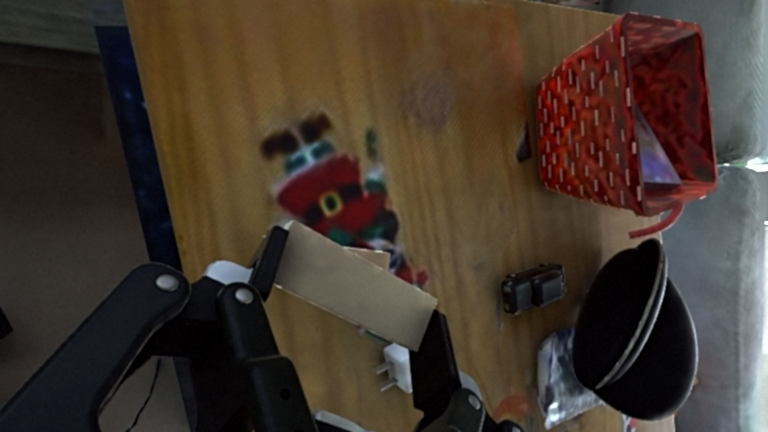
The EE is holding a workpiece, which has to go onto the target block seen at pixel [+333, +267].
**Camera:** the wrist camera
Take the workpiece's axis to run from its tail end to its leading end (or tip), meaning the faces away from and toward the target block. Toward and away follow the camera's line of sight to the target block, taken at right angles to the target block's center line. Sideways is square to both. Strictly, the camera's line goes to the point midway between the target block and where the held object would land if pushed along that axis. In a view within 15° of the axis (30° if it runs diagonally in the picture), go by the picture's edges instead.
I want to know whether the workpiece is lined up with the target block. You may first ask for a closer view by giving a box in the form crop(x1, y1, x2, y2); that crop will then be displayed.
crop(130, 132, 430, 432)
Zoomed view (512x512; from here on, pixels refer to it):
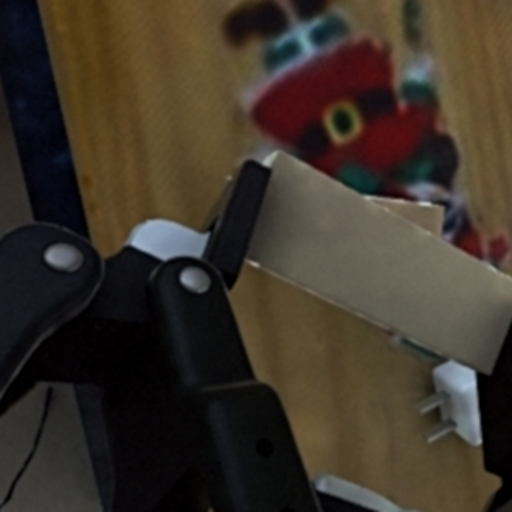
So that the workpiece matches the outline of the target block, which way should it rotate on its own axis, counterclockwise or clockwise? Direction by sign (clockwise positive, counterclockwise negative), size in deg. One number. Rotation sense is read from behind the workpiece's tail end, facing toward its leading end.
-21.7
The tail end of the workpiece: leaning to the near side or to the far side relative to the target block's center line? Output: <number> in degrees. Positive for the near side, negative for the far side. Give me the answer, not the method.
5.8
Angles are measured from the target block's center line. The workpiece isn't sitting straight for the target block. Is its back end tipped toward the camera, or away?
Toward
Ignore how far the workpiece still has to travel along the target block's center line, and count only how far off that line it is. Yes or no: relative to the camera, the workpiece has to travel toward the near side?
No
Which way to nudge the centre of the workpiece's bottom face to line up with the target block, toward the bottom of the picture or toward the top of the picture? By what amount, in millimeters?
up, 7.2 mm
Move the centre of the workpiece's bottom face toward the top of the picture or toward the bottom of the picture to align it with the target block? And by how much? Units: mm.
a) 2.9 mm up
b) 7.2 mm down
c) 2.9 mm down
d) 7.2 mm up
d
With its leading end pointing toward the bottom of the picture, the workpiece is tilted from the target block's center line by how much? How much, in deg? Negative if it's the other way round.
6.9
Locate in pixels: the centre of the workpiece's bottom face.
(371, 267)
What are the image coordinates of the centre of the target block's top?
(348, 230)
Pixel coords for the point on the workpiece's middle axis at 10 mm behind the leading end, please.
(385, 268)
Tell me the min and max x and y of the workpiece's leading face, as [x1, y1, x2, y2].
[215, 155, 498, 367]
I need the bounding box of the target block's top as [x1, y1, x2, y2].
[230, 182, 446, 271]
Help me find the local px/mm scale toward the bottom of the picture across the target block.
2.9
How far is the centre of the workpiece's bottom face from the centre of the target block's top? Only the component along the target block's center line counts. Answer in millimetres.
52.1 mm
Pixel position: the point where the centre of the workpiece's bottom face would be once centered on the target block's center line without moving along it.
(416, 256)
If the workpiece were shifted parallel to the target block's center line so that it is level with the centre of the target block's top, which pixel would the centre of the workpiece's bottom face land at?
(310, 238)
